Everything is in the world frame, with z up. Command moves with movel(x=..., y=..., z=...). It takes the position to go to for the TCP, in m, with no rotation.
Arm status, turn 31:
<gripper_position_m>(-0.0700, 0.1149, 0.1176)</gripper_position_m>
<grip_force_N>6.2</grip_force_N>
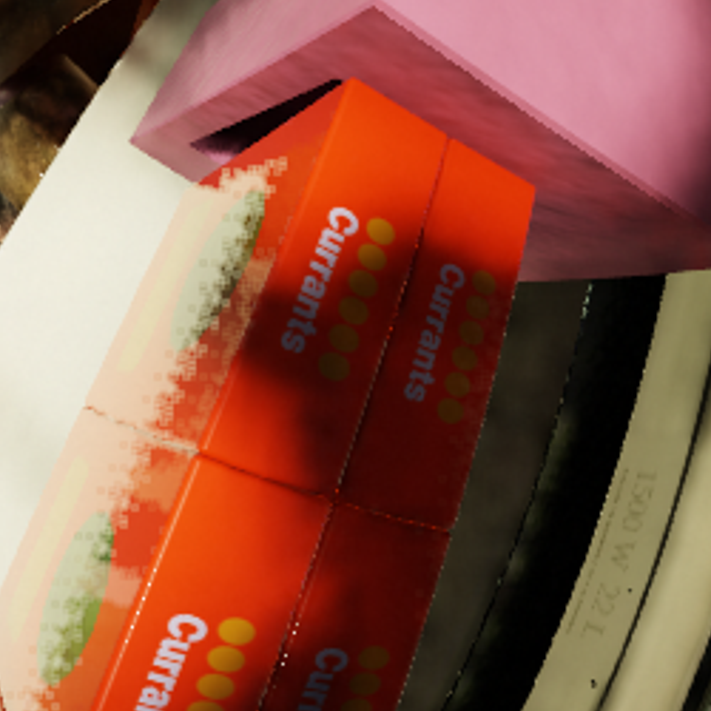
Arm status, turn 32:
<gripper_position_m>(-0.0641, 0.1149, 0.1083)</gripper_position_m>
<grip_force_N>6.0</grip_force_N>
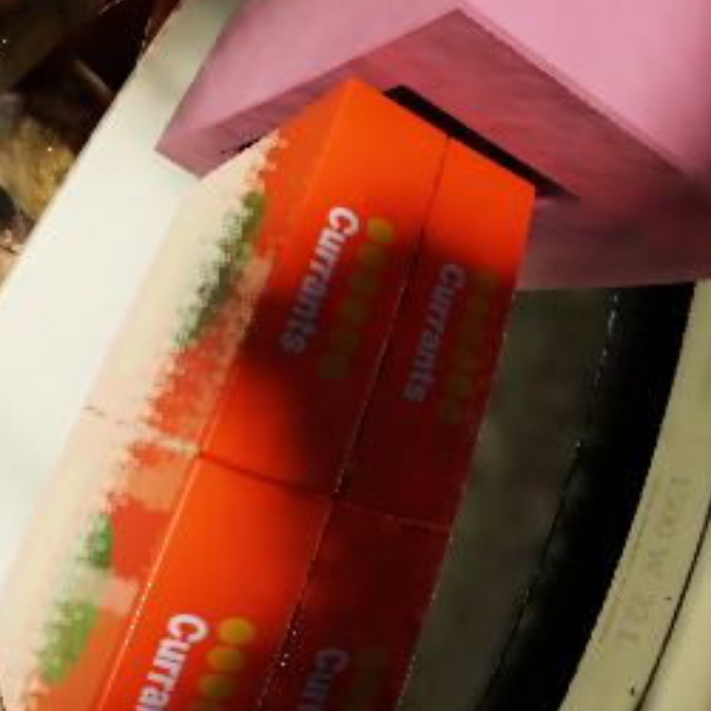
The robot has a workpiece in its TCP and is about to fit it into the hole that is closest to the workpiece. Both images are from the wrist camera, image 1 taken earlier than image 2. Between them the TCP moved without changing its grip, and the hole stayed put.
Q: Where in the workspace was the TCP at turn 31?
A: (-0.0700, 0.1149, 0.1176)

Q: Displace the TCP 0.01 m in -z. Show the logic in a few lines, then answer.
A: Now at (-0.0641, 0.1149, 0.1083)
Move by (0.0000, 0.0000, -0.0100)
x: -0.0641 + 0.0000 = -0.0641
y: 0.1149 + 0.0000 = 0.1149
z: 0.1083 - 0.0100 = 0.0983
Answer: movel(x=-0.0641, y=0.1149, z=0.0983)

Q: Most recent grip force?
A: 6.0 N
